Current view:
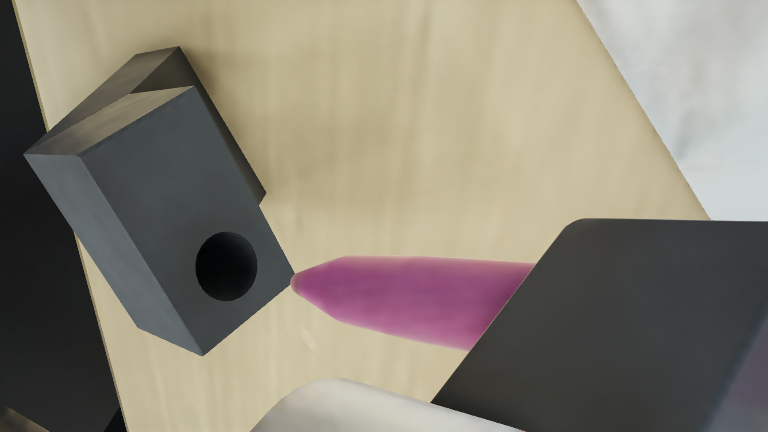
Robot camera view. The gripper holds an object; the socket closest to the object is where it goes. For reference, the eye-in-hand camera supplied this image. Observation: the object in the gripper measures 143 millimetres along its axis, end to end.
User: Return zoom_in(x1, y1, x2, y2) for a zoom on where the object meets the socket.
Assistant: zoom_in(140, 82, 490, 432)
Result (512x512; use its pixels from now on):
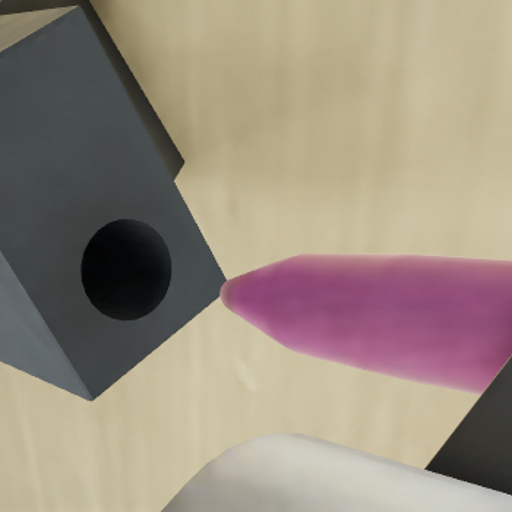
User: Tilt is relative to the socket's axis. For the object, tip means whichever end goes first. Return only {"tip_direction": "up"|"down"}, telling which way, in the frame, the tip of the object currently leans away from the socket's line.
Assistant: {"tip_direction": "down"}
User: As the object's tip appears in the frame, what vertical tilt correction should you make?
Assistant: Tip tilted up
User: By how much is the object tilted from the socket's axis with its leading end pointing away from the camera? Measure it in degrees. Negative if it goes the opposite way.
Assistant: 2
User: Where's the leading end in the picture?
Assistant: (229, 293)
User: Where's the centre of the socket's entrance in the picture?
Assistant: (127, 269)
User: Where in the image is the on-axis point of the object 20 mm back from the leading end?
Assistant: (351, 309)
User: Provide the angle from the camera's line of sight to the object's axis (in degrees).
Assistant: 33
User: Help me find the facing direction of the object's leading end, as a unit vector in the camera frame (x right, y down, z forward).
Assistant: [-0.63, 0.00, 0.77]
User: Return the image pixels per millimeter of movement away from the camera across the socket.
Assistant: 7.6
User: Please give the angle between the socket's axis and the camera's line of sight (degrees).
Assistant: 30
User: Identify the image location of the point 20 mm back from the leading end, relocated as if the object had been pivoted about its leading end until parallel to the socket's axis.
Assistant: (354, 324)
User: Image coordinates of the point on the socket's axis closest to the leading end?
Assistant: (224, 293)
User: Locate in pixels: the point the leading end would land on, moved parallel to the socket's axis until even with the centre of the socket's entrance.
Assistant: (132, 270)
